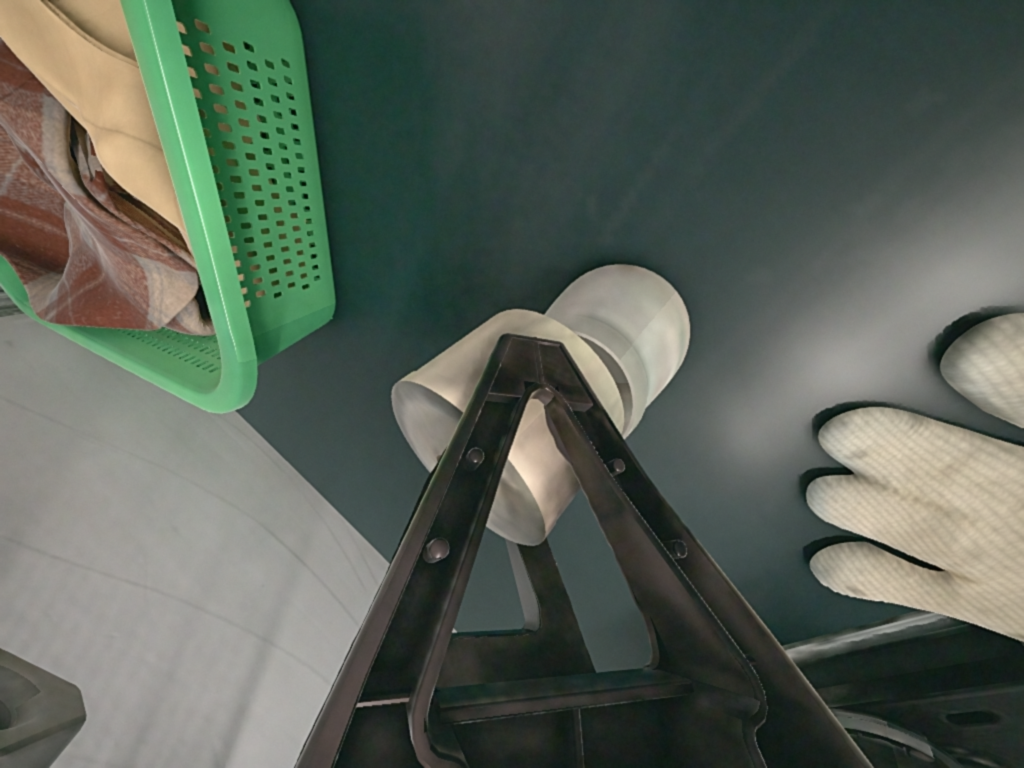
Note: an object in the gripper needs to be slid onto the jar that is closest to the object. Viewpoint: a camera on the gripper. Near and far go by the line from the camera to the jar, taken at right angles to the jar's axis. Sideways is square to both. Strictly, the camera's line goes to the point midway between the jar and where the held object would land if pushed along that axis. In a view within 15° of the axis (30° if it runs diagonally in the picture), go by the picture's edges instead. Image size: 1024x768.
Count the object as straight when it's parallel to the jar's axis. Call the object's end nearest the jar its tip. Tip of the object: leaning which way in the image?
Right
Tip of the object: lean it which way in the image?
Left
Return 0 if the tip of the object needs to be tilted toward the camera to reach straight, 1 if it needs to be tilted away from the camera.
1
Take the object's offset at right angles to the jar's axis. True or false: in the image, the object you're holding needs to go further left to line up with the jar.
False
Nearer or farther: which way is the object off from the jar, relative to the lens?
Nearer
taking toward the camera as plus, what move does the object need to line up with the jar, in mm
-6 mm
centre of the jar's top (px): (562, 398)
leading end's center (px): (544, 387)
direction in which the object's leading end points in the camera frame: [0.64, -0.57, 0.51]
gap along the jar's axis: 11 mm
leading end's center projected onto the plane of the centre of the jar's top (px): (558, 373)
